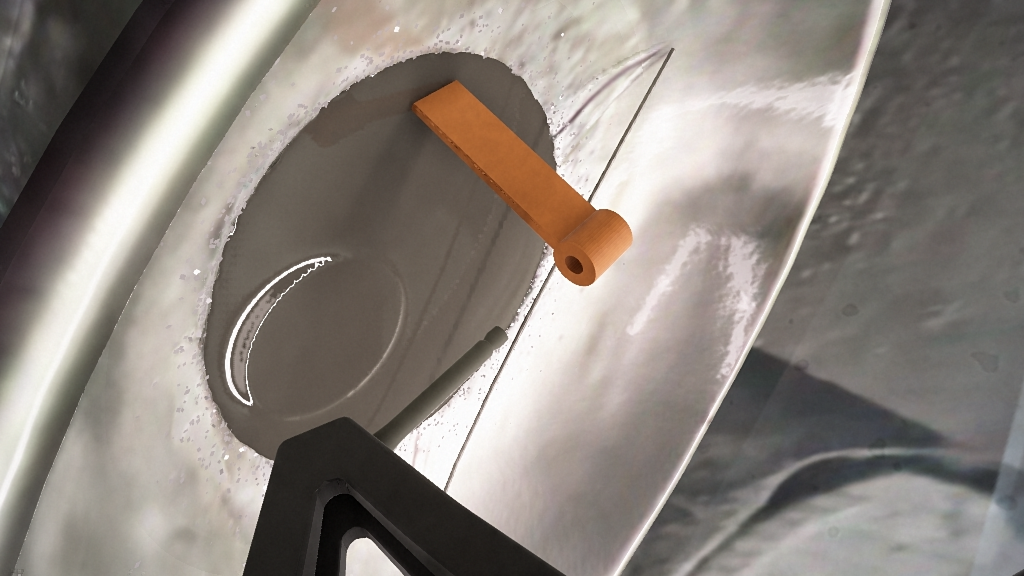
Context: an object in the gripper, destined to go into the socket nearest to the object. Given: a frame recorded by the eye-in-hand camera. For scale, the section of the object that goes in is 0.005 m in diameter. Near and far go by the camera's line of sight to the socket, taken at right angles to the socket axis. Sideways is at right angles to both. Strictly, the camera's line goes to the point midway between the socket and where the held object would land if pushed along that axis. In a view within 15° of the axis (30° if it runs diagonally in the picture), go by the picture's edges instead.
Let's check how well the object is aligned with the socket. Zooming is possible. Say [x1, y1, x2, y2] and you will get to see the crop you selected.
[380, 190, 610, 420]
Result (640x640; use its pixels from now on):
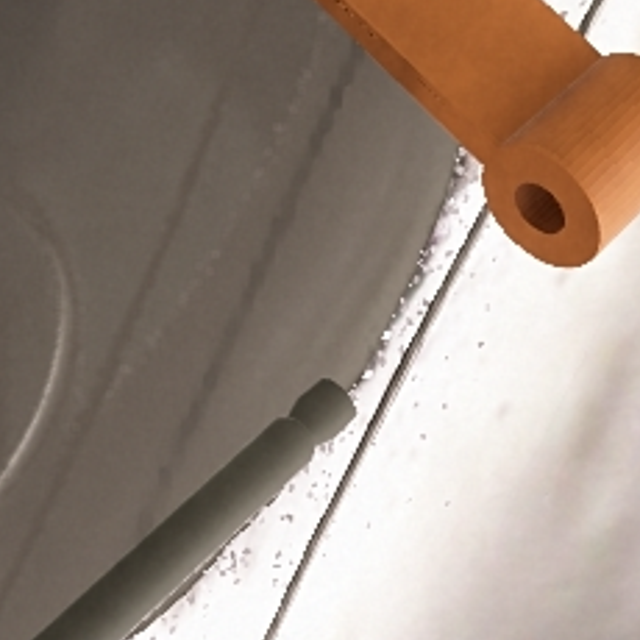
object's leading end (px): (336, 399)
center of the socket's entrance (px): (539, 208)
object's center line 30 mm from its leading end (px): (94, 624)
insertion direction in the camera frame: [0.65, -0.57, 0.51]
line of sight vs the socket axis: 53°
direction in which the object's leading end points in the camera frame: [0.64, -0.56, 0.52]
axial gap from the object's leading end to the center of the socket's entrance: 28 mm
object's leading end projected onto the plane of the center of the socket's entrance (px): (520, 229)
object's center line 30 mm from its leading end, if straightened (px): (93, 625)
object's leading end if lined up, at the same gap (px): (352, 381)
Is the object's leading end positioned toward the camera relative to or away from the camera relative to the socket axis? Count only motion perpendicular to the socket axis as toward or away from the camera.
away
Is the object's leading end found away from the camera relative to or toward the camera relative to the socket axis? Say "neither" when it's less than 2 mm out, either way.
away
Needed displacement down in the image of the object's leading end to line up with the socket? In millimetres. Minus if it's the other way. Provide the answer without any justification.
0
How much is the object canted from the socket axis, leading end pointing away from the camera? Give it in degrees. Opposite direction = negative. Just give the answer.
1
